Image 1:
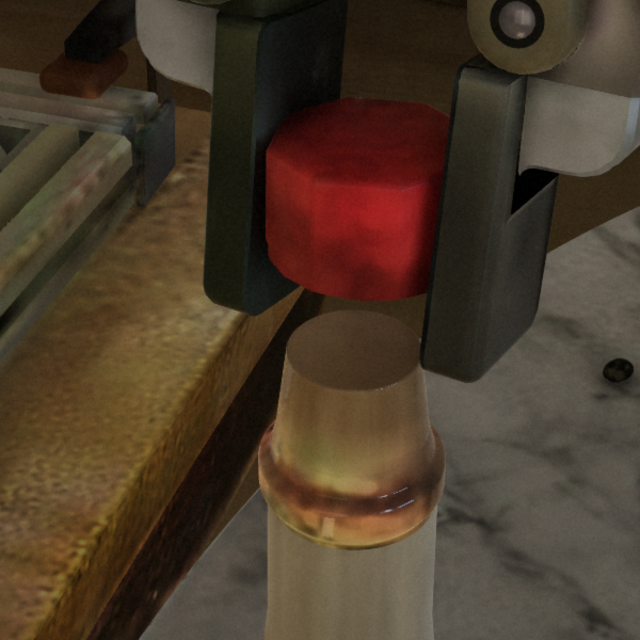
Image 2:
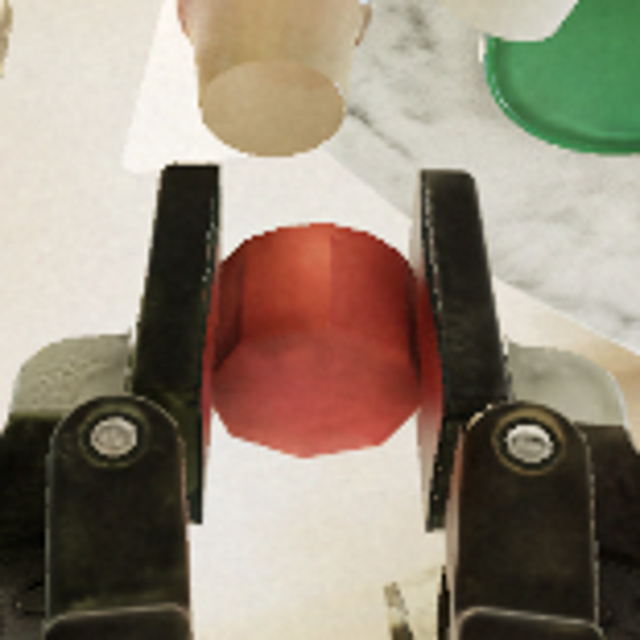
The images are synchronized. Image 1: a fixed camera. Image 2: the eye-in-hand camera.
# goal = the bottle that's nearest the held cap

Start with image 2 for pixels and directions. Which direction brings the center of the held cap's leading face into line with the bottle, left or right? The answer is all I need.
left
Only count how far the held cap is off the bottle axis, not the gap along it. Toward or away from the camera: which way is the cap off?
Away from the camera
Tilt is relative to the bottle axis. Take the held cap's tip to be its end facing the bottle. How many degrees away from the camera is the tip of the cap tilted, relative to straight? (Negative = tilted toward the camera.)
3.6°
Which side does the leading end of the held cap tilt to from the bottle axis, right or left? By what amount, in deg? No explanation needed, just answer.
right, 0.4°
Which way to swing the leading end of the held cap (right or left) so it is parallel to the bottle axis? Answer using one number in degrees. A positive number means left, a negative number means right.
0.4
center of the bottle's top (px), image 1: x=354, y=348
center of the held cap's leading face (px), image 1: x=368, y=247
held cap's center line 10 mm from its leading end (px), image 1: x=372, y=173
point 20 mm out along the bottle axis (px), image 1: x=356, y=220
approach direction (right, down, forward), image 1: [0.00, 0.87, 0.50]
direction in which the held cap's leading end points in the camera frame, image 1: [-0.02, 0.89, 0.45]
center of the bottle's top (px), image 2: x=272, y=111
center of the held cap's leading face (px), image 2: x=315, y=293
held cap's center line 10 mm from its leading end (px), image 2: x=314, y=362
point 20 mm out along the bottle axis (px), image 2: x=269, y=239
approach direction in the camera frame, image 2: [-0.01, -0.73, 0.69]
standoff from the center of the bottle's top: 0.0219 m
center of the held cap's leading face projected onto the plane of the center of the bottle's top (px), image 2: x=314, y=152
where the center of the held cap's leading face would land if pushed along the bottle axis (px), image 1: x=365, y=391
